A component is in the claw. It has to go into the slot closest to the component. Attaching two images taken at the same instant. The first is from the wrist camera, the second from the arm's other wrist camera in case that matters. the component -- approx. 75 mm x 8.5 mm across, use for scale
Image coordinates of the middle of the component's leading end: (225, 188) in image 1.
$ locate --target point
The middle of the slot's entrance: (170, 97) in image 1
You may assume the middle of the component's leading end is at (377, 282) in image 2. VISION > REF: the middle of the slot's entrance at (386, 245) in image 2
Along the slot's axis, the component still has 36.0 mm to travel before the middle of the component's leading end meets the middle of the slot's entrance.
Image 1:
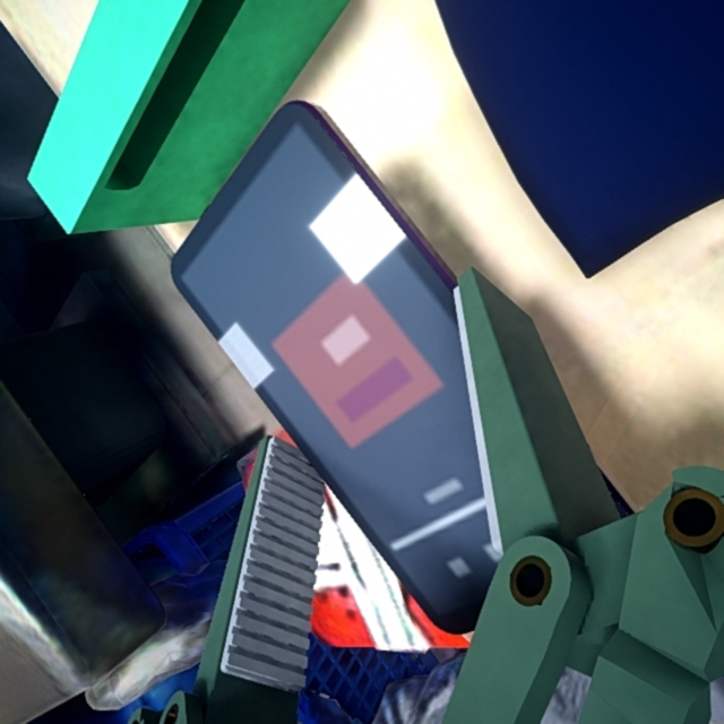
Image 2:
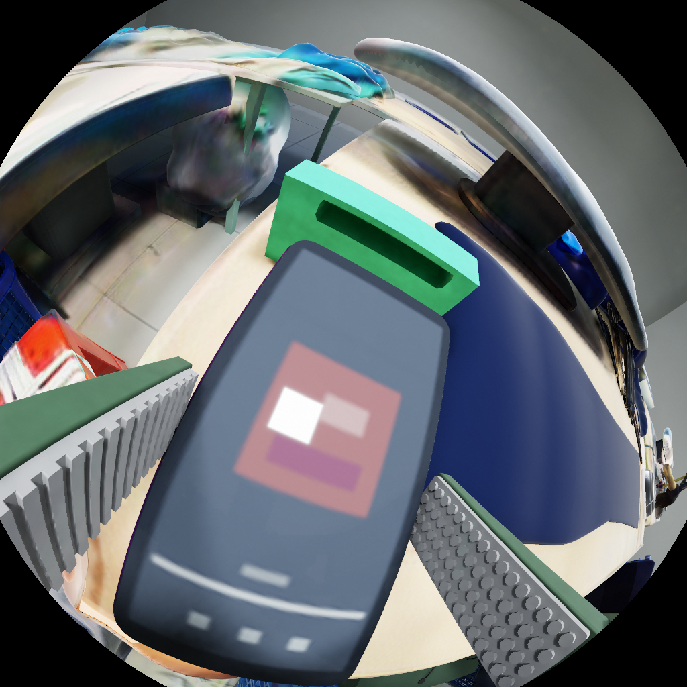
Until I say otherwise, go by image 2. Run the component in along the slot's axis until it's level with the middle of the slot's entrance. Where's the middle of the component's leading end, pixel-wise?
(392, 237)
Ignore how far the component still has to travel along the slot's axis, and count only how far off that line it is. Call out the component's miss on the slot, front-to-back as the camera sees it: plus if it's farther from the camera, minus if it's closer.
-6 mm
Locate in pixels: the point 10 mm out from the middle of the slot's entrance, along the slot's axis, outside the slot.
(382, 256)
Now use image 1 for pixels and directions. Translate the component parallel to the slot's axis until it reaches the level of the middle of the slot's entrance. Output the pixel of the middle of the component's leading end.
(154, 94)
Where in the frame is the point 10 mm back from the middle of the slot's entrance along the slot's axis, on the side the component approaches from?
(189, 122)
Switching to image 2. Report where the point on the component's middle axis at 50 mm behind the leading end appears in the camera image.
(338, 391)
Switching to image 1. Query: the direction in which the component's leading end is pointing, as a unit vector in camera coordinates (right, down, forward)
[-0.61, -0.79, 0.04]
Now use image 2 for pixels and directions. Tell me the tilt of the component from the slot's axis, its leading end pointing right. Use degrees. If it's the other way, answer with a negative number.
+0.3
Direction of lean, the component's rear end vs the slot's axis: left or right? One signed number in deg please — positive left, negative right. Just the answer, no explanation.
+0.3
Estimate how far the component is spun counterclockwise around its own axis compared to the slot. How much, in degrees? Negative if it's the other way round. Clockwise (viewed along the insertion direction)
-0.8
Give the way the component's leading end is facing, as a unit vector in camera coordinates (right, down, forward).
[0.31, -0.80, 0.52]
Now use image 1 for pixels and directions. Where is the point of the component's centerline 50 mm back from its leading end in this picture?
(329, 322)
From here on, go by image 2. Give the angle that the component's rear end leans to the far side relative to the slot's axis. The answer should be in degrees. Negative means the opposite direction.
+1.1
